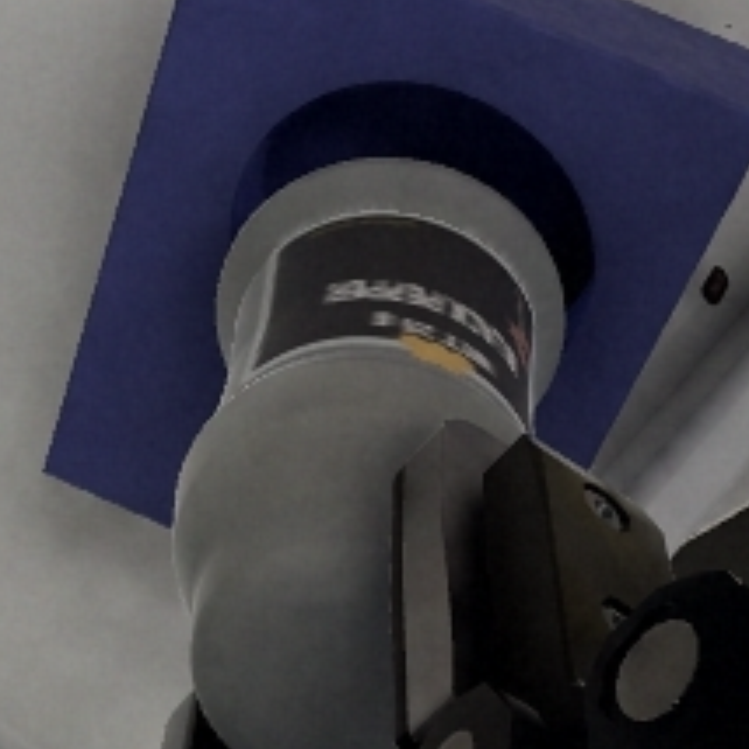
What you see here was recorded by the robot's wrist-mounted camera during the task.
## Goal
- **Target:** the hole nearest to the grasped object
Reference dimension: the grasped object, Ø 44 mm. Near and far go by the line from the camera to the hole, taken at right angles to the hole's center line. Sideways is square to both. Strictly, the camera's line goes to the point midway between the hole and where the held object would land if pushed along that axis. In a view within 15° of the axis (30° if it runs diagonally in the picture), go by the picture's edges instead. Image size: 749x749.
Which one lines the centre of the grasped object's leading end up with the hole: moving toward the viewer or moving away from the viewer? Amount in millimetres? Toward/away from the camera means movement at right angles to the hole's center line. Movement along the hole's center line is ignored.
3 mm toward

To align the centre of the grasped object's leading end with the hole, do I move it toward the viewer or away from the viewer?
toward

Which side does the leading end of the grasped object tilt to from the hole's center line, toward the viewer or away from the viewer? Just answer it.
away

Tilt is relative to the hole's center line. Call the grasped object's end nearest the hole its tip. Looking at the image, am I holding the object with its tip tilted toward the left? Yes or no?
Yes
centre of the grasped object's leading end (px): (389, 313)
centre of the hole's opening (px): (406, 256)
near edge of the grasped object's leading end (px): (455, 166)
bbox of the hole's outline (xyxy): [229, 81, 593, 415]
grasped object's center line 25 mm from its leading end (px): (377, 417)
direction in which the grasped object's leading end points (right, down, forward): [0.10, -0.45, 0.89]
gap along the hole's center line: 10 mm
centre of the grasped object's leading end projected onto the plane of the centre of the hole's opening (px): (405, 279)
